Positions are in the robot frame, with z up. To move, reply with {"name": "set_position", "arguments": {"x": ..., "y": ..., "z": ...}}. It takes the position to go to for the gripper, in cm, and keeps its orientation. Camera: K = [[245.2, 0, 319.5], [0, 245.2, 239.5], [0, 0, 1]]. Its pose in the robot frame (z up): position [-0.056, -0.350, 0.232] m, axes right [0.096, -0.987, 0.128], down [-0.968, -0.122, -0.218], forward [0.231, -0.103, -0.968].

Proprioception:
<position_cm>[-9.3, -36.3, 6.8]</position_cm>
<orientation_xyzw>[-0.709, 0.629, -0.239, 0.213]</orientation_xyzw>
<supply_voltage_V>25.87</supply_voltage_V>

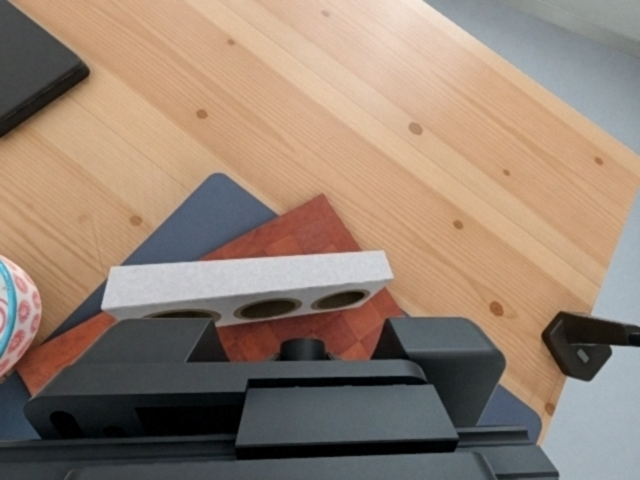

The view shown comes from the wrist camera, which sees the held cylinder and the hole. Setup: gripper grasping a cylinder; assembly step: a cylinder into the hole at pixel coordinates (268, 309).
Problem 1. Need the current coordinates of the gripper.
[-9.3, -36.3, 6.8]
